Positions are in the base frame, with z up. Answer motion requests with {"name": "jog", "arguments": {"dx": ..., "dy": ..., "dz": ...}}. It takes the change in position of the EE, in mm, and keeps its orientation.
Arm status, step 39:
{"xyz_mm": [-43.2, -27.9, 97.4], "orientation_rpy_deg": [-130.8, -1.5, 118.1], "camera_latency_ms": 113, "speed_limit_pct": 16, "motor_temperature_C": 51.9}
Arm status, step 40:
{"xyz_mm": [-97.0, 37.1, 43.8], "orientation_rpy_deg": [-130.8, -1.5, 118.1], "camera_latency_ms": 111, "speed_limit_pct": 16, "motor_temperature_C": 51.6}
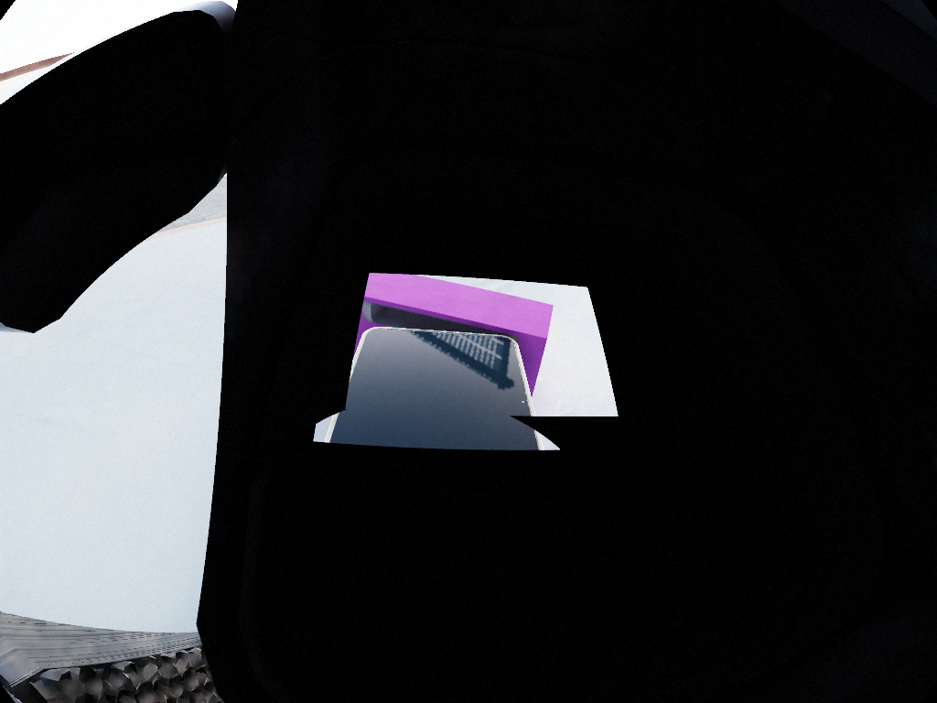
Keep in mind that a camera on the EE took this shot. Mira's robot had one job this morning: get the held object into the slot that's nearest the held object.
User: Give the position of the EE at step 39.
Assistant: [-43.2, -27.9, 97.4]
